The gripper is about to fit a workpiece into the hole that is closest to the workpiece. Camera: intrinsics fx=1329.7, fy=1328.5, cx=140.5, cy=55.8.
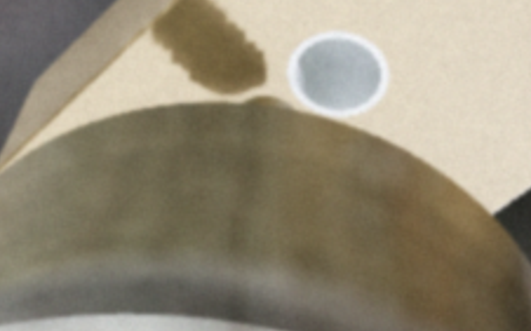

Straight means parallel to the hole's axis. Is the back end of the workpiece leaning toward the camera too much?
Yes
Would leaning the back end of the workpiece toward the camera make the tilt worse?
Yes
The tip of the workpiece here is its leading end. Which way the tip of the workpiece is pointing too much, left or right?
It points too much to the left.
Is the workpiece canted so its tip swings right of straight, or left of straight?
Left
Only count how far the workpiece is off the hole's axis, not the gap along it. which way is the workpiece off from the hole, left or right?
left
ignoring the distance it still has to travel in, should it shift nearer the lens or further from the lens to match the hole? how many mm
nearer the lens, 6 mm
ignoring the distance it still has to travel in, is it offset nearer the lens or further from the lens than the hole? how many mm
further from the lens, 6 mm
